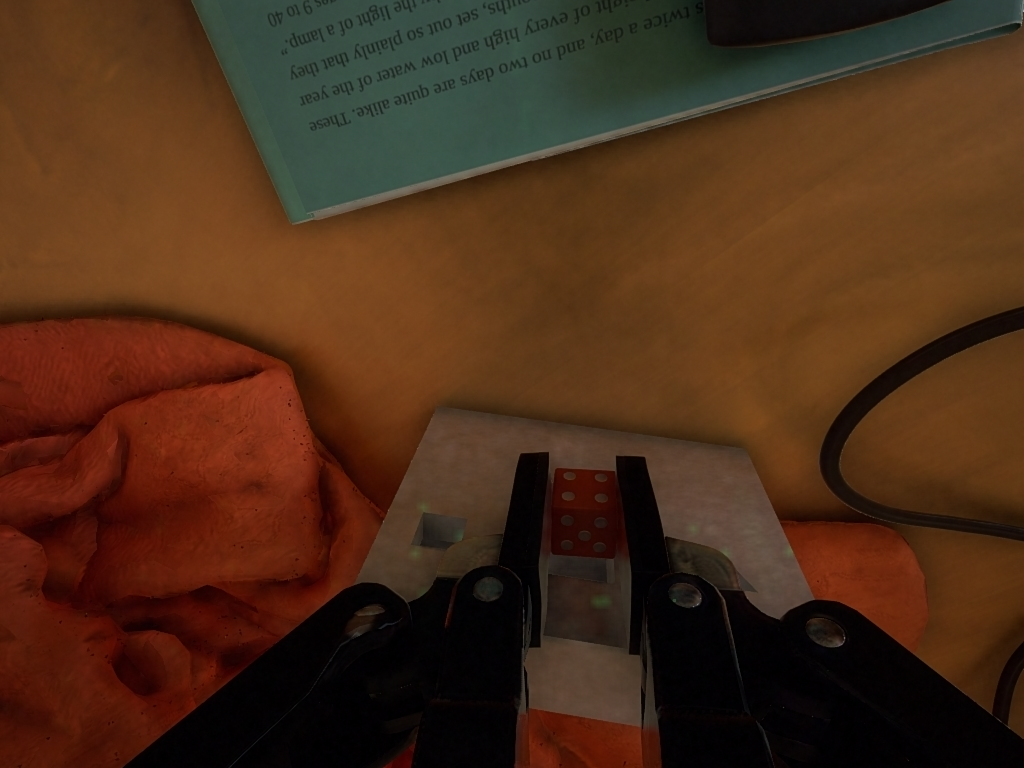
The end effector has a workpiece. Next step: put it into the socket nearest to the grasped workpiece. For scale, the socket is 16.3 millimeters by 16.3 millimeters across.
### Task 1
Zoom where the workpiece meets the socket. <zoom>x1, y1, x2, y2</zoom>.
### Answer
<zoom>470, 460, 630, 620</zoom>
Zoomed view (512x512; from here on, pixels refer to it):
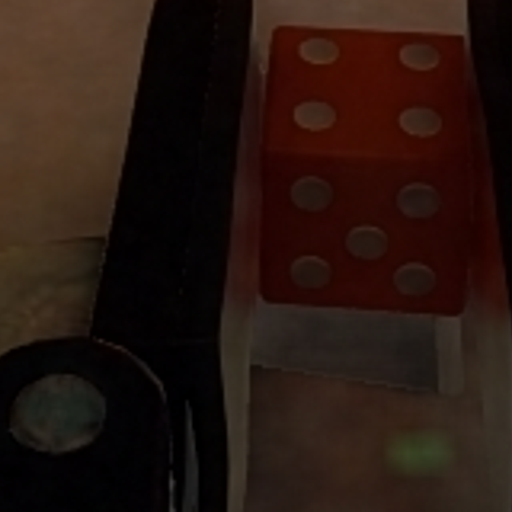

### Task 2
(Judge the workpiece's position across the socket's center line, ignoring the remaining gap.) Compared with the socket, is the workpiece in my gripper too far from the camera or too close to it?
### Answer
It's too far from the camera.

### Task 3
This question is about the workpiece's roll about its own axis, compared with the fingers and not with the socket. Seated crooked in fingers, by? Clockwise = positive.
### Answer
+2°

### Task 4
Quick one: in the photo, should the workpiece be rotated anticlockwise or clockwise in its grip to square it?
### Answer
It should be rotated anticlockwise in its grip.

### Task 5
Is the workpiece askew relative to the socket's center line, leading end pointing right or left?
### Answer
right

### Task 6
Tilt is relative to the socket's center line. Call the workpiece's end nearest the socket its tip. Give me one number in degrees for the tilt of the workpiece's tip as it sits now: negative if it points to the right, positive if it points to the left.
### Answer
-7°

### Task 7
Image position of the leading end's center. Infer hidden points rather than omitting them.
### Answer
(363, 242)

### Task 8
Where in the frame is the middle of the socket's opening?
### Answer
(351, 296)

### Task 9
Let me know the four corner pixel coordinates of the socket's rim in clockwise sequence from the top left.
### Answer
(250, 205), (454, 236), (464, 397), (237, 362)

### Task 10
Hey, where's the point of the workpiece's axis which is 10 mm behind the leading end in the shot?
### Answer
(366, 138)

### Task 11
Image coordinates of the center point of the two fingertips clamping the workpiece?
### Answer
(362, 89)

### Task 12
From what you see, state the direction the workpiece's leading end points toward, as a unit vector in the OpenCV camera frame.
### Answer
[0.04, 0.88, 0.47]

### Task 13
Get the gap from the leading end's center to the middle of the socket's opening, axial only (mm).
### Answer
4

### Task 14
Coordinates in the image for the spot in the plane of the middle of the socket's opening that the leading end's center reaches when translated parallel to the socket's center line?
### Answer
(355, 281)

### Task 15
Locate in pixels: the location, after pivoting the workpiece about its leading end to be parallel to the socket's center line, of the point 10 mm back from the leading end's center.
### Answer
(384, 139)
